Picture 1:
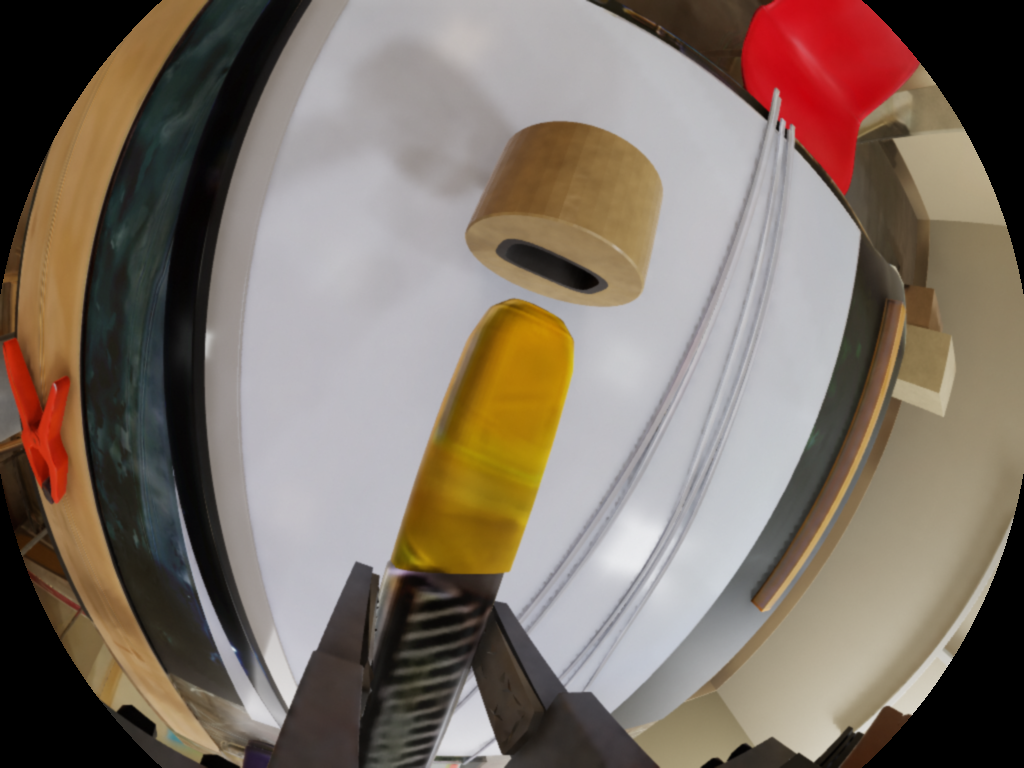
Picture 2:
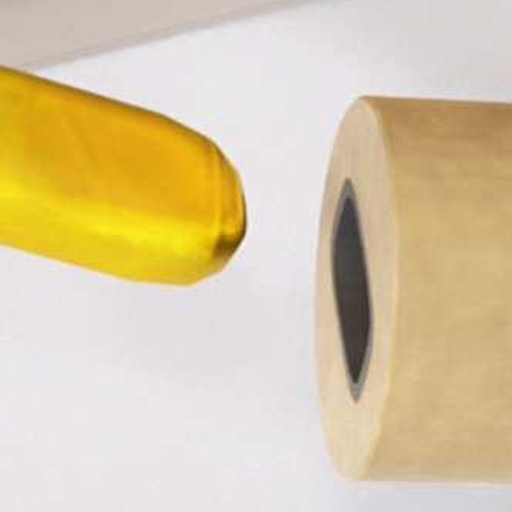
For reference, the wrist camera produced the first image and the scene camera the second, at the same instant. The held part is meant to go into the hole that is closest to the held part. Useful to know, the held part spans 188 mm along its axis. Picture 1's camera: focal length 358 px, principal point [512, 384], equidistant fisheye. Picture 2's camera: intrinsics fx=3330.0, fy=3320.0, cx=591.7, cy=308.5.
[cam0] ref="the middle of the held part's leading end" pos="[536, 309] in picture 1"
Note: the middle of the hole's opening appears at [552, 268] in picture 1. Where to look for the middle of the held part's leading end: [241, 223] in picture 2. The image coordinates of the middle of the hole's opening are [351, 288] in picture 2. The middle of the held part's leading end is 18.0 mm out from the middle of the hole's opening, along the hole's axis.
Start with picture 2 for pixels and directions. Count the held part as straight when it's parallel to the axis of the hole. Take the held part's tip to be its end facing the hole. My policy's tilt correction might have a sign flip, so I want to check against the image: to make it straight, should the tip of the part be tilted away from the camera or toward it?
The tip should be tilted toward the camera.
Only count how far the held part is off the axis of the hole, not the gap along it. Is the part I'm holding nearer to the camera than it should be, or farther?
It's nearer than it should be.
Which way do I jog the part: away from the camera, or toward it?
away
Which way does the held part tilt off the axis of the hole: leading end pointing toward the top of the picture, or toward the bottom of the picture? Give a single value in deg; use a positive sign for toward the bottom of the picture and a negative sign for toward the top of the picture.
+13
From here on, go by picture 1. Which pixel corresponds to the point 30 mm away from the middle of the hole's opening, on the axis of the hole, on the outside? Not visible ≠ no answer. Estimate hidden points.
[522, 356]
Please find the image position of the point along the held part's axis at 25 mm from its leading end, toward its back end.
[509, 391]
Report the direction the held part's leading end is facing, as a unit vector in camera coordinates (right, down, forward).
[0.29, -0.90, 0.33]
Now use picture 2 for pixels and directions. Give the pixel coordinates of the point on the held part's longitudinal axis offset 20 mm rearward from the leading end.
[115, 187]
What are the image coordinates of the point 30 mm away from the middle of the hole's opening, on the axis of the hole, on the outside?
[154, 281]
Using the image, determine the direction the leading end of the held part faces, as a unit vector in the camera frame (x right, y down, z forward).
[0.88, 0.25, 0.40]
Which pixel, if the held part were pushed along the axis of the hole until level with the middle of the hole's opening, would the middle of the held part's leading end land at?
[360, 228]
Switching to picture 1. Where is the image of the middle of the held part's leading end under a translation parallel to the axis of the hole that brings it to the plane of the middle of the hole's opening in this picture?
[554, 254]
